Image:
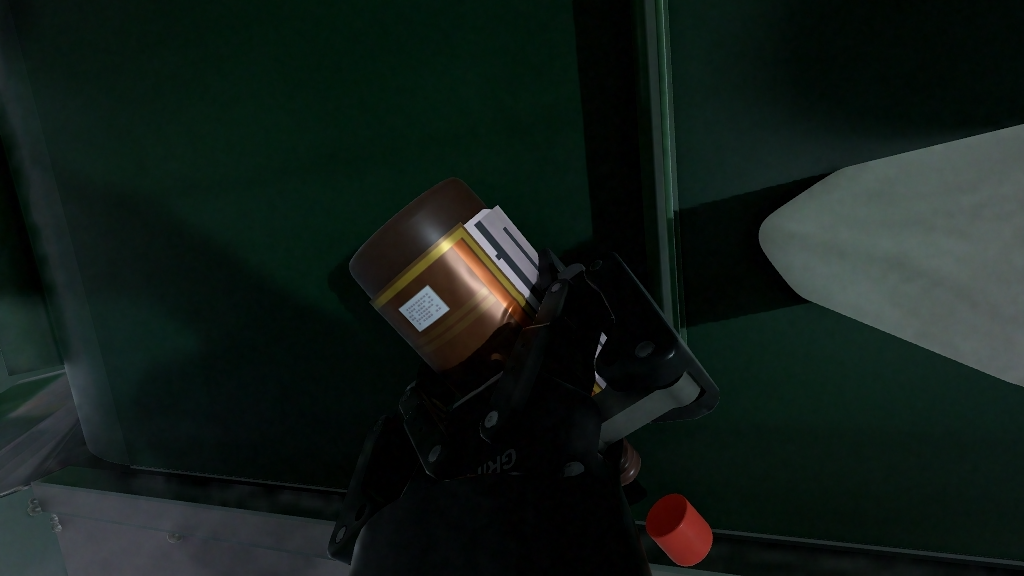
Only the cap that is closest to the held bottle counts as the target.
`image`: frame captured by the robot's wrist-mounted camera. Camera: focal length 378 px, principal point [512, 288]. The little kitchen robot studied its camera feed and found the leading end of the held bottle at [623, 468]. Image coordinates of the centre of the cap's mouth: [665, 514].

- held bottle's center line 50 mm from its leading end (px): [569, 408]
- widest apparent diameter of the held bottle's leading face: 42 px
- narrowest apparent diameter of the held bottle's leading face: 30 px
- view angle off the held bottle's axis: 50.2°
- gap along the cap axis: 28.3 mm
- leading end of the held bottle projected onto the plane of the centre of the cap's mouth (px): [658, 507]
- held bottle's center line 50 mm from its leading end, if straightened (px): [563, 401]
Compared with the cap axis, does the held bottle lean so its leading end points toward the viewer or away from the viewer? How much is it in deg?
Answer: away, 14.3°
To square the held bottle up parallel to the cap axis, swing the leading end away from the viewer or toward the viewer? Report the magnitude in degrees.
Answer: toward, 14.3°
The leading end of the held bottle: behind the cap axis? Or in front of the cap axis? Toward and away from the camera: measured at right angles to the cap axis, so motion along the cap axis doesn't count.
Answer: behind
